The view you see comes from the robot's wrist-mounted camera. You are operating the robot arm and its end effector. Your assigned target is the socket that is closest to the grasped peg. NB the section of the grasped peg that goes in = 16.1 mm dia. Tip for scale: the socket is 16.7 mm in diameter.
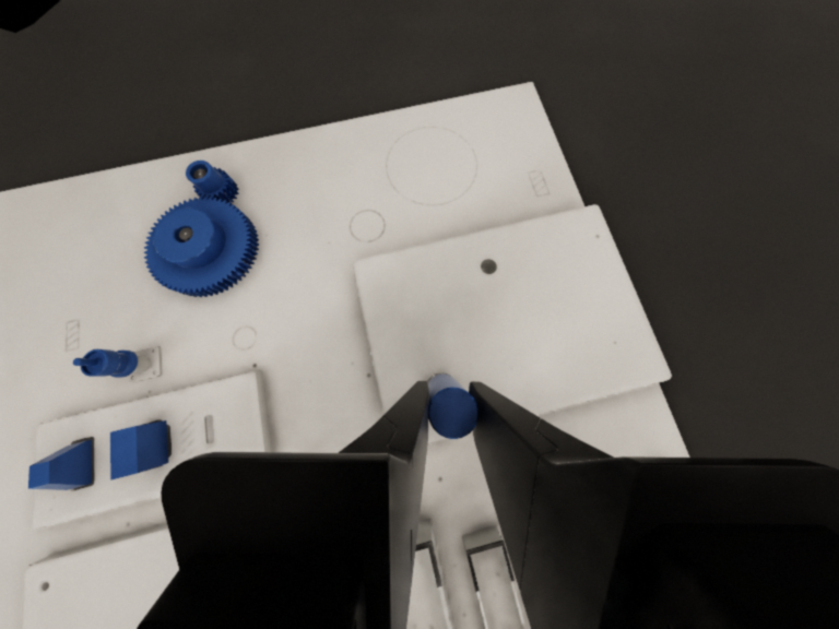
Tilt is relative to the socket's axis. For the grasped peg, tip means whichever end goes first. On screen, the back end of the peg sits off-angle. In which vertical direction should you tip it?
Up
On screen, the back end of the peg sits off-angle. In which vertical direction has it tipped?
Down
